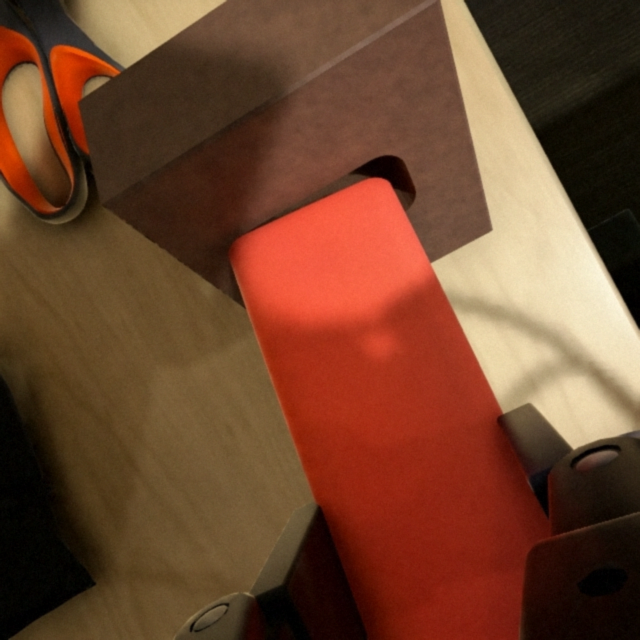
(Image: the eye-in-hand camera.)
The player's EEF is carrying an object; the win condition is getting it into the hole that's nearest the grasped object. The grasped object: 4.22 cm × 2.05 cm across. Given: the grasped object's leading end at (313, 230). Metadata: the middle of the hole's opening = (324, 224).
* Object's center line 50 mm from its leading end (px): (390, 414)
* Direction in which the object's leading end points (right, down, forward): [-0.32, -0.83, 0.46]
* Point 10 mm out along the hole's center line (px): (338, 255)
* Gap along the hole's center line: 1.7 mm
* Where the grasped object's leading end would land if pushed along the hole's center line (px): (311, 225)
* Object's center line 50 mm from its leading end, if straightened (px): (394, 413)

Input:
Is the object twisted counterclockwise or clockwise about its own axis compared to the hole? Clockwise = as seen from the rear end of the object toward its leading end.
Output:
Clockwise

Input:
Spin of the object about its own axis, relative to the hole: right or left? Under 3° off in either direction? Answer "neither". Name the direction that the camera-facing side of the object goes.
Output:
Right

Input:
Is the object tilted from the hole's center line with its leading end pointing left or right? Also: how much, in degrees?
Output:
Right, 0.9°

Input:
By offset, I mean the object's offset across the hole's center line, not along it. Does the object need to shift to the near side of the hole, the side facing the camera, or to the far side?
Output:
far

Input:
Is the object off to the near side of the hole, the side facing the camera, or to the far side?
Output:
near

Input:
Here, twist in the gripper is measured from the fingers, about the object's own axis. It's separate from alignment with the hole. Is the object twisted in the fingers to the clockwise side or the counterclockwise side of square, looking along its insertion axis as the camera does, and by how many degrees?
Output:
the clockwise side, 6.2 degrees

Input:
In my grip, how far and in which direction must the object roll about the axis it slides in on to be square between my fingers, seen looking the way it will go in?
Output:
6.2° counterclockwise

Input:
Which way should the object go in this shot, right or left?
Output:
It should go right.

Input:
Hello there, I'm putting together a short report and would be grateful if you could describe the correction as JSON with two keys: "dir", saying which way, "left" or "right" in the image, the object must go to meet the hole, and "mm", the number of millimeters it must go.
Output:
{"dir": "right", "mm": 3.1}
